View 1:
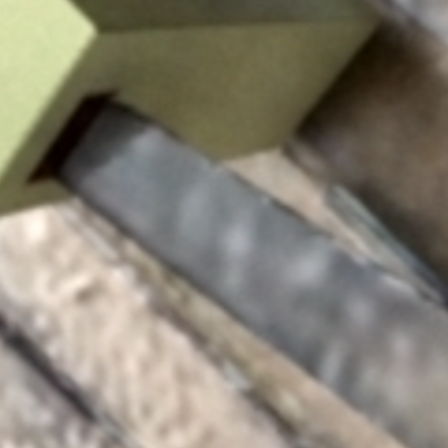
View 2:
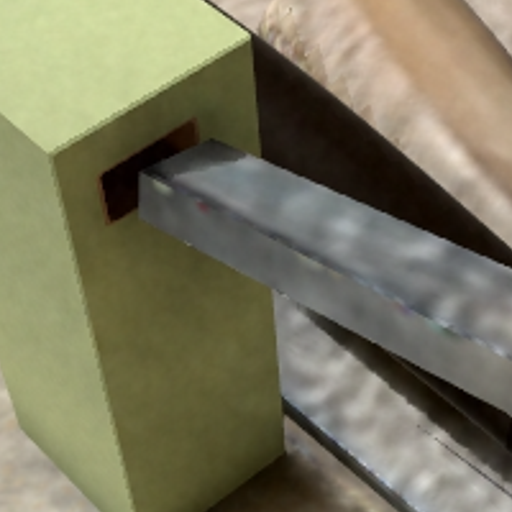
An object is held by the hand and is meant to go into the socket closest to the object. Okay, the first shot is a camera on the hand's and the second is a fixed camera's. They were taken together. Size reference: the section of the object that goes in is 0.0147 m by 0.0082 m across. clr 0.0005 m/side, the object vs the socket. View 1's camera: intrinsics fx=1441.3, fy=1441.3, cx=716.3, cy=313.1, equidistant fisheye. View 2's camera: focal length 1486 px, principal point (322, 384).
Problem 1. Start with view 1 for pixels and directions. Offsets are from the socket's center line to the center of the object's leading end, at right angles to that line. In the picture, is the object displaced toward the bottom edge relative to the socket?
No

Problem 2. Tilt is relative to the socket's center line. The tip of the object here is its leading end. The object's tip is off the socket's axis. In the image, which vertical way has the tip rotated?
Down

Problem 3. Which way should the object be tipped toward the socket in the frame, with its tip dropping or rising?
rising

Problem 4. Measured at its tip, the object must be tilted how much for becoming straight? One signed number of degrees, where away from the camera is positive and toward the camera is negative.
-7°

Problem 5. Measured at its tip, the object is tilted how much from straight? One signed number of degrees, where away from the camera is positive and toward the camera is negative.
+7°

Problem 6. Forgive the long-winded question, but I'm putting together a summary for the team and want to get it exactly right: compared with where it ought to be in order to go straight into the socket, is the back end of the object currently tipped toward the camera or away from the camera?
Toward

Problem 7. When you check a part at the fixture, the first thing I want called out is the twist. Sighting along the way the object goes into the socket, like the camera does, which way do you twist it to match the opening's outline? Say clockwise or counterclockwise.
counterclockwise
